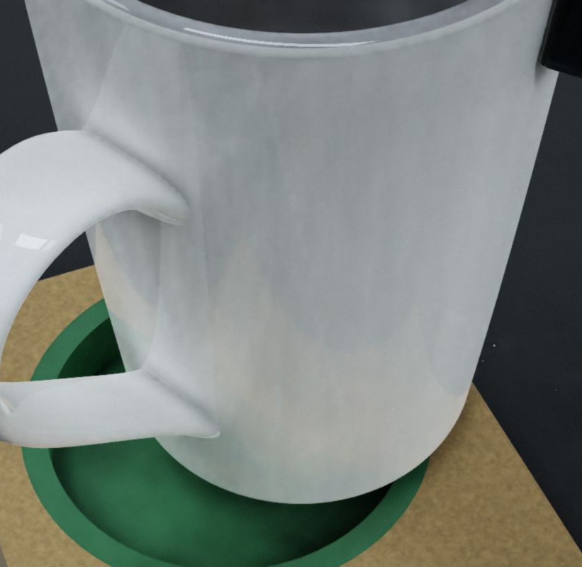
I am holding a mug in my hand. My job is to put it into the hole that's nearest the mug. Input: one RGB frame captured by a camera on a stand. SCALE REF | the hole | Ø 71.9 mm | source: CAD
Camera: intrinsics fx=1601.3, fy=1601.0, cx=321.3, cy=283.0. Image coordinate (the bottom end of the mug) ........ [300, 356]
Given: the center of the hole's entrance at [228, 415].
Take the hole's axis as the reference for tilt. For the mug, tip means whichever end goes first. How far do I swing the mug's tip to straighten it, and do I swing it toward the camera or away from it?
5°, toward the camera
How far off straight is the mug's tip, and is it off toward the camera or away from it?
5°, away from the camera
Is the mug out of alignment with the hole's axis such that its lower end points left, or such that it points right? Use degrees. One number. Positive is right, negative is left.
1
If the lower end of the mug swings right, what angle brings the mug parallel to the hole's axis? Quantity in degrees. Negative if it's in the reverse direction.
-1
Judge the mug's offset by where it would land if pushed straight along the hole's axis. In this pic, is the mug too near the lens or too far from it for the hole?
Too far
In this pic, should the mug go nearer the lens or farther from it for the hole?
Nearer
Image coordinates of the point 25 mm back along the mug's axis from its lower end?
[301, 281]
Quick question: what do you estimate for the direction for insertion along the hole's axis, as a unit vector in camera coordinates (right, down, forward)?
[-0.04, 0.67, 0.74]
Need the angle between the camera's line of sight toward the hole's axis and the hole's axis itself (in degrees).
37
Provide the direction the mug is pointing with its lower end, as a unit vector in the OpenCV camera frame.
[-0.02, 0.61, 0.80]
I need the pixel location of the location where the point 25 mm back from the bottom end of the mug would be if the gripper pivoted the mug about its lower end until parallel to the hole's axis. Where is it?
[304, 273]
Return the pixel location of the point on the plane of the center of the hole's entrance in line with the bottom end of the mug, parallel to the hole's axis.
[299, 374]
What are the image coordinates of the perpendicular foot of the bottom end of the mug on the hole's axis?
[228, 398]
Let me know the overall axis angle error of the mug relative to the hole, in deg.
5
